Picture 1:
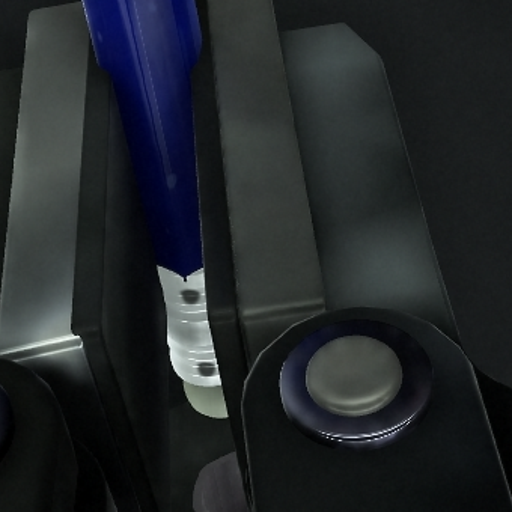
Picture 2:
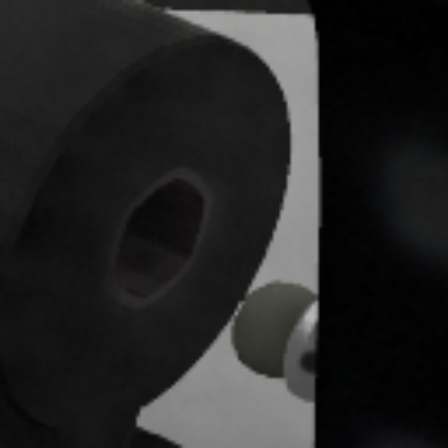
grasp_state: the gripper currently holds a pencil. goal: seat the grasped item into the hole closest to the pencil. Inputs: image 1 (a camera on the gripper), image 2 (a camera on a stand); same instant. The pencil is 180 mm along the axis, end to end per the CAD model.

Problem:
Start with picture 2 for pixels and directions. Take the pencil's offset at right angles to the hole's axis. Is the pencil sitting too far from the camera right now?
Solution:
Yes
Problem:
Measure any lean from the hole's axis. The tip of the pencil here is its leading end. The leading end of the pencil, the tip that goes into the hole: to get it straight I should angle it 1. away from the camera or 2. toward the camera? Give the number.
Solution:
2
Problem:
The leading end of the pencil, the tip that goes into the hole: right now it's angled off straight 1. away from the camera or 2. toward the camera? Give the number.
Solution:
1
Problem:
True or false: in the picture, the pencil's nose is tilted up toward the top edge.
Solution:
False
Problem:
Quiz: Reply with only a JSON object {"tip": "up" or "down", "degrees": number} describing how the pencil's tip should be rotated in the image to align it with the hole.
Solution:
{"tip": "up", "degrees": 4}
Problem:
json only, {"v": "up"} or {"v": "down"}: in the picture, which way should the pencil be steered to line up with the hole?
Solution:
{"v": "up"}
